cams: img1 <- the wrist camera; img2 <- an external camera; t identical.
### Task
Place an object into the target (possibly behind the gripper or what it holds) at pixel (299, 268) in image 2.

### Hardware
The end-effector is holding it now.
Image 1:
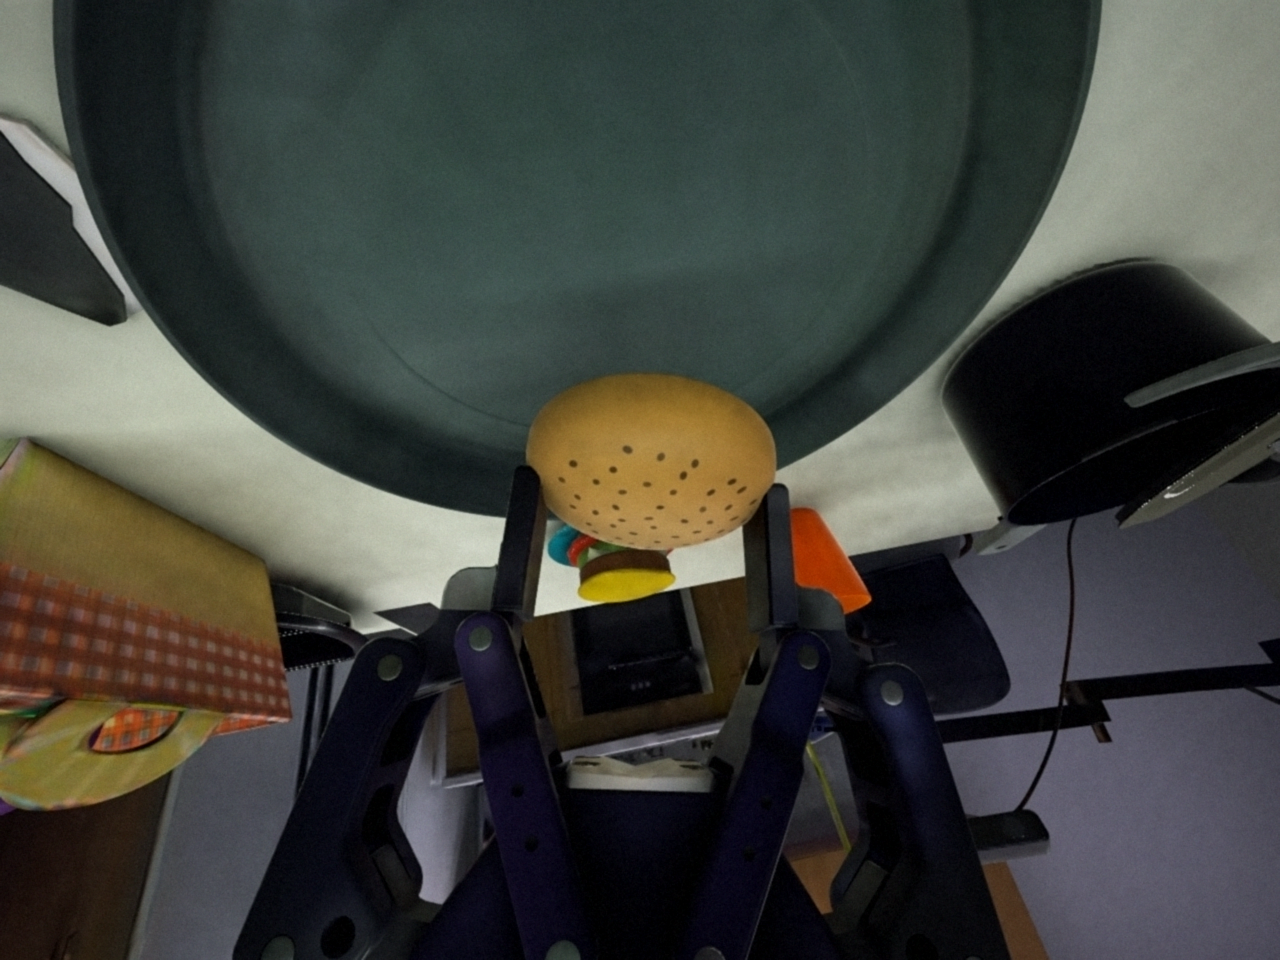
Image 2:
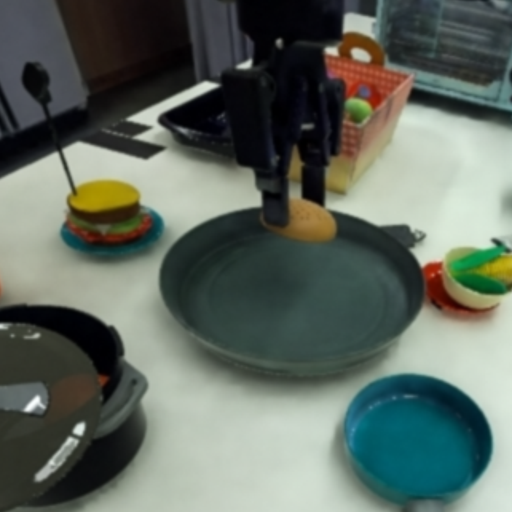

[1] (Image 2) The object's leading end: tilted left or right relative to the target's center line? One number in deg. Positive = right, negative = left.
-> -10
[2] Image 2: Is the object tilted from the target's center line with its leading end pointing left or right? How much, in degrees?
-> Left, 10°
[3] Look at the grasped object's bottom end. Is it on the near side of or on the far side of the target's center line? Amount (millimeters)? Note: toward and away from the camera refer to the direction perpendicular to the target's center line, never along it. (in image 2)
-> Far side, 2.1 mm
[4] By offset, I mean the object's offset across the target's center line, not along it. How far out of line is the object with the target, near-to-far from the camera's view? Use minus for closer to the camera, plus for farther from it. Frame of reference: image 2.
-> +2.1 mm
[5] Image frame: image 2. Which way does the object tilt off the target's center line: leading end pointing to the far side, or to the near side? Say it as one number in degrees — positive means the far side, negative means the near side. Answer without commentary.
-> -11
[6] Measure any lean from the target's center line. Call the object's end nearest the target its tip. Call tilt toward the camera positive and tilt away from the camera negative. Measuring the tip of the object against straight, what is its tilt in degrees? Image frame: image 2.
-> +11°
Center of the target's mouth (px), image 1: (632, 346)
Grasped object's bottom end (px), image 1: (651, 456)
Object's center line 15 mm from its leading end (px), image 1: (647, 501)
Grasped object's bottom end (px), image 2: (298, 227)
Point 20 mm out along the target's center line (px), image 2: (299, 250)
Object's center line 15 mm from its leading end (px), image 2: (301, 210)
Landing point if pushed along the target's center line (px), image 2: (299, 267)
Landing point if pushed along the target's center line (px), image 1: (627, 349)
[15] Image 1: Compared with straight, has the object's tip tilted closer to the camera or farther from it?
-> Farther from the camera.
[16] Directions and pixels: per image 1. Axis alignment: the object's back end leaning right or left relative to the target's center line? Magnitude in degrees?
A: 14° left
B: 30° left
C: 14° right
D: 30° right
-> A
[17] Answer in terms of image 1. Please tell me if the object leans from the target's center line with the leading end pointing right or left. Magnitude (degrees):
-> Right, 14°
